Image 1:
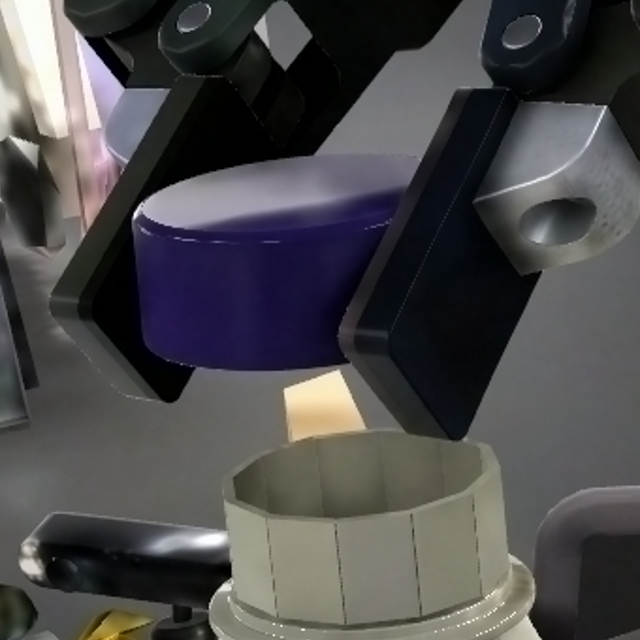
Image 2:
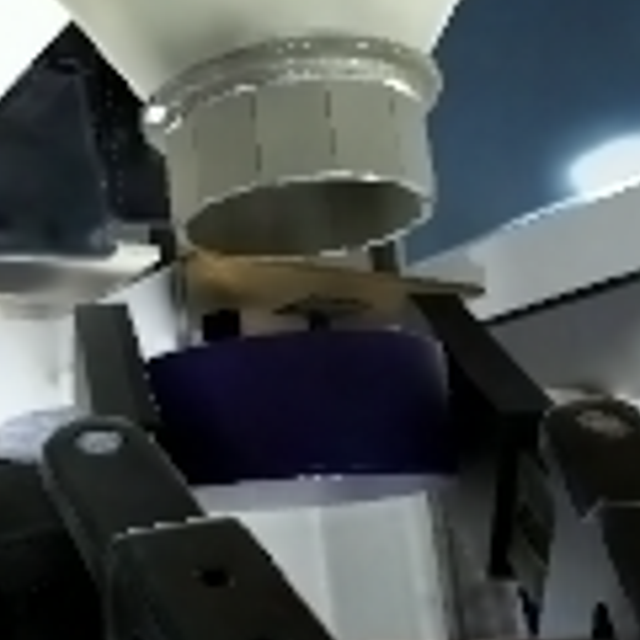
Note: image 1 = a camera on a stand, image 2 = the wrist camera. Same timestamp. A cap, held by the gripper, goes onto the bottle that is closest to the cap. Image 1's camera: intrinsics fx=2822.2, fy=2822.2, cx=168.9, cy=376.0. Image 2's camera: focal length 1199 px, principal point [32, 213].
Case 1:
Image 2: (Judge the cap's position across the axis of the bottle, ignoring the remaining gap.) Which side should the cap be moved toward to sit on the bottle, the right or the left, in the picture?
right
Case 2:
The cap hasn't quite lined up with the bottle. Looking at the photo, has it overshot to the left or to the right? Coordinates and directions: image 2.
It has overshot to the left.
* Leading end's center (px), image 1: [308, 323]
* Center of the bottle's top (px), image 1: [359, 472]
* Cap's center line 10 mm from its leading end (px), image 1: [299, 246]
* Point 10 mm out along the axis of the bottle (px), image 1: [351, 396]
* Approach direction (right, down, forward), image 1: [0.12, 0.95, 0.29]
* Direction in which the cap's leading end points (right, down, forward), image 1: [0.12, 0.95, 0.29]
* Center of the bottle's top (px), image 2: [303, 221]
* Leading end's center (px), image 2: [279, 363]
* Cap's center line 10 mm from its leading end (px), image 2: [287, 440]
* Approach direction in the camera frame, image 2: [-0.04, -0.94, 0.34]
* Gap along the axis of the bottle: 19.1 mm
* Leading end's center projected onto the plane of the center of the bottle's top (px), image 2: [264, 225]
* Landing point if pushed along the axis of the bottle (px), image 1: [324, 469]
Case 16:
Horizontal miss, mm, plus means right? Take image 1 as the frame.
-4.4 mm
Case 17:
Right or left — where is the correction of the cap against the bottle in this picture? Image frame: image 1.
Right
